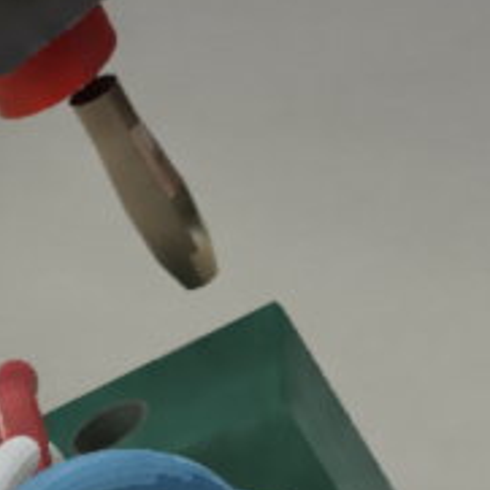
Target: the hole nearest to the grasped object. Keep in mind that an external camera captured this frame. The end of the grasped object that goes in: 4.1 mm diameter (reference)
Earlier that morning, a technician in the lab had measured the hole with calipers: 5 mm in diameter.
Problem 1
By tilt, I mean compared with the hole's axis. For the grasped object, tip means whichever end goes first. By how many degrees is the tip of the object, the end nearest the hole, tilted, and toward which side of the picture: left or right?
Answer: 2.8° to the left
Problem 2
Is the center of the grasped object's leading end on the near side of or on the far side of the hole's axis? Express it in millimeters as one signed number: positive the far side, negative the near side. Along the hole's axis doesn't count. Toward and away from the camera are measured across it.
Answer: +1.7
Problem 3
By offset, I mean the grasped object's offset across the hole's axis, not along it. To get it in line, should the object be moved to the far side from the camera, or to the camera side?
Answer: To the camera side, 1.7 mm.
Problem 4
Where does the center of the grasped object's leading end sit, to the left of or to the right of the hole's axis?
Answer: right
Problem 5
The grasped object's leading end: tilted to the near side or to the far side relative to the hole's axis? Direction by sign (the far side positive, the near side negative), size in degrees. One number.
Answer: -1.0
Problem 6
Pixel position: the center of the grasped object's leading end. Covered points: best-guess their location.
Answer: x=201, y=279
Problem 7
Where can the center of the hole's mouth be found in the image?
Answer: x=108, y=427
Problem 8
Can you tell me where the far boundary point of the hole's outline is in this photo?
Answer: x=99, y=413
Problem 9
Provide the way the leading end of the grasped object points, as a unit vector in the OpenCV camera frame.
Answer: [0.43, 0.80, 0.41]
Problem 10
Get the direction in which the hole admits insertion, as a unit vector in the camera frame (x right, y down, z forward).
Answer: [0.47, 0.77, 0.43]
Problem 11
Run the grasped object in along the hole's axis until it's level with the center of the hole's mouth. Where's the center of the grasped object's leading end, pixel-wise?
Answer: x=235, y=335
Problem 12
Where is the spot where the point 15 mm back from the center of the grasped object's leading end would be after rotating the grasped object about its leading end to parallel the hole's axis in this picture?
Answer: x=84, y=89
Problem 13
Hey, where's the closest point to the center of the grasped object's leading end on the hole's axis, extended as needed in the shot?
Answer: x=73, y=371
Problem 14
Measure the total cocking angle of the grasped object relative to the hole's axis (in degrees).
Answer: 3.0°
